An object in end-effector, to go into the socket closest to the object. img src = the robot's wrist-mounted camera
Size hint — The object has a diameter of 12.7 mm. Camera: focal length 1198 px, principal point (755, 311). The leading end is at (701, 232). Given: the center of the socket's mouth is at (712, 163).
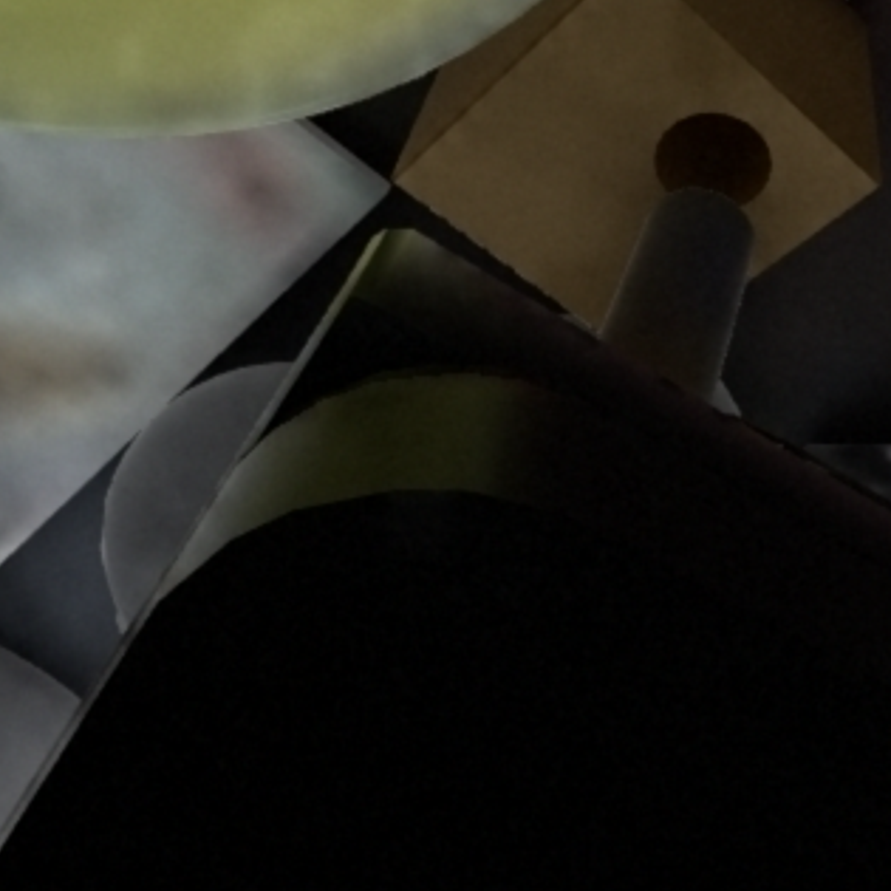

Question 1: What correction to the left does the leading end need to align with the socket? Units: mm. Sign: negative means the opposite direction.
-0.6

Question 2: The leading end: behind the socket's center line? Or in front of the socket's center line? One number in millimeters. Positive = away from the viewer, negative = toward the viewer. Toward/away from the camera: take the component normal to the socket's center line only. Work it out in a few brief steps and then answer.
Leading end at (701, 232), socket at (712, 163)
Gap along the axis ≈ 7.6 mm
Pushed straight in, it lands at (705, 194)
Its miss has a component of 31.6 px away from the viewer
Scale that way ≈ 7.01 px/mm
Offset = 31.6 / 7.01 = 4.5 mm
=> 4.5

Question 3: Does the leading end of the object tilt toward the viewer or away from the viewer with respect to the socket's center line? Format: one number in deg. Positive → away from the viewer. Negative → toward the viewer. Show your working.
Leading end at (701, 232)
20 mm back along its center line: (663, 343)
If it were straight, that would be at (690, 350)
The difference has a component of 3.4 px toward the viewer
At about 7.24 px/mm, that's 3.4 / 7.24 = 0.5 mm
Its back end leans asin(0.5 / 20) = 1° that way, so its leading end points away from the viewer
=> 1

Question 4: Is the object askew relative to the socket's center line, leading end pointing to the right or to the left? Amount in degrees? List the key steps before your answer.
Leading end at (701, 232)
20 mm back along its center line: (663, 343)
If it were straight, that would be at (690, 350)
The difference has a component of 27.1 px to the left
At about 9.84 px/mm, that's 27.1 / 9.84 = 2.8 mm
Its back end leans asin(2.8 / 20) = 8° that way, so its leading end points to the right
=> 8° right
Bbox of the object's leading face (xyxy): [647, 185, 756, 277]
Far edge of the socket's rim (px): (708, 211)
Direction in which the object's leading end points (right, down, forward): [0.16, -0.61, 0.77]
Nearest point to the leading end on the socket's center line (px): (709, 201)
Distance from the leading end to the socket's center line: 4.5 mm
